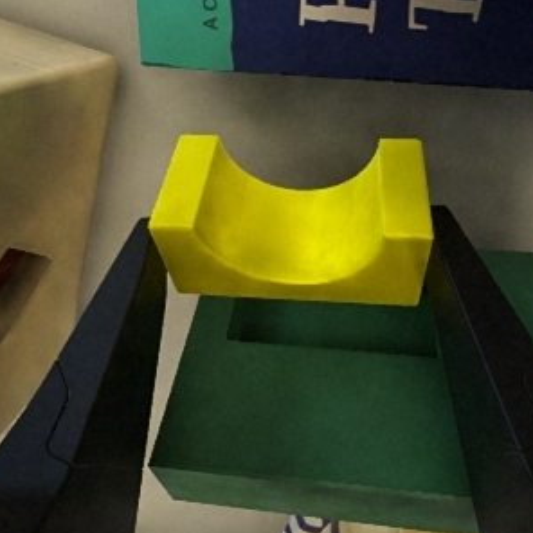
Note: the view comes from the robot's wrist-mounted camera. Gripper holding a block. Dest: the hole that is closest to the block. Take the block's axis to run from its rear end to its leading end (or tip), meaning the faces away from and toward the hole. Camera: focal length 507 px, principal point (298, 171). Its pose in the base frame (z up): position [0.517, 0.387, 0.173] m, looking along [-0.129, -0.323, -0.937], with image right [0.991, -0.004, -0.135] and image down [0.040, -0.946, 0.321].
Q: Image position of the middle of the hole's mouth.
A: (337, 300)
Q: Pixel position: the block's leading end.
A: (299, 251)
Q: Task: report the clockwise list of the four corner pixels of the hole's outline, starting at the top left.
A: (246, 252), (439, 263), (448, 358), (224, 340)
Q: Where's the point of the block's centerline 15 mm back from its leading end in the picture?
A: (296, 216)
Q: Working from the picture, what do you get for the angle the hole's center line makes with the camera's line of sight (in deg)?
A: 33
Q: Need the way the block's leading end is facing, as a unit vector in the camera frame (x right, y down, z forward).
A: [0.05, 0.69, 0.72]
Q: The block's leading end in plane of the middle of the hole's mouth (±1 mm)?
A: No
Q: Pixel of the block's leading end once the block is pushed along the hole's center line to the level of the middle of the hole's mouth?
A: (304, 303)
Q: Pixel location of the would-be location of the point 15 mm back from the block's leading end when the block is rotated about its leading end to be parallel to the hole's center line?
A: (295, 213)
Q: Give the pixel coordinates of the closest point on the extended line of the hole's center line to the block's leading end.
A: (336, 247)
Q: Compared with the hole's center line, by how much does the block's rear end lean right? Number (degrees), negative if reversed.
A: 0
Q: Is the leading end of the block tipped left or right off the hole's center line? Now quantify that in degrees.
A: 0 degrees
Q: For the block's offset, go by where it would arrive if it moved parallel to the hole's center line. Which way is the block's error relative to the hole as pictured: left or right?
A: Left
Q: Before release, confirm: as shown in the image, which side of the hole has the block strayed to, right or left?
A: Left
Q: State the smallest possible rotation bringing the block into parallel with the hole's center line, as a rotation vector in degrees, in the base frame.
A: [-4, 0, 1]
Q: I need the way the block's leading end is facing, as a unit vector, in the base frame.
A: [-0.01, -0.89, -0.46]
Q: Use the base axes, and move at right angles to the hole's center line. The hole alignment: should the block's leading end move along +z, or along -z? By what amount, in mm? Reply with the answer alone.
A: 1.8 mm -z
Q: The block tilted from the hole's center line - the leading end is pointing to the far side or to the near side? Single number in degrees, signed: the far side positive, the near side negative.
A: 4
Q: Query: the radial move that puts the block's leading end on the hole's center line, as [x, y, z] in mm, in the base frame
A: [9.7, 0.8, -1.8]
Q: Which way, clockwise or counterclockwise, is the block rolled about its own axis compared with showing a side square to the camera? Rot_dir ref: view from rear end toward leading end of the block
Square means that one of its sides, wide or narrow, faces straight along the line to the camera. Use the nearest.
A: Clockwise
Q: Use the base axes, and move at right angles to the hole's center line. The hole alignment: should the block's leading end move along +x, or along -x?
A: +x
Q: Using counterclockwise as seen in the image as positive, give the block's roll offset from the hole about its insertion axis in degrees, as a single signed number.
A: 2
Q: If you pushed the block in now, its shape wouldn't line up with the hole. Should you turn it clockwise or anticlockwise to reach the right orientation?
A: Turn it clockwise.
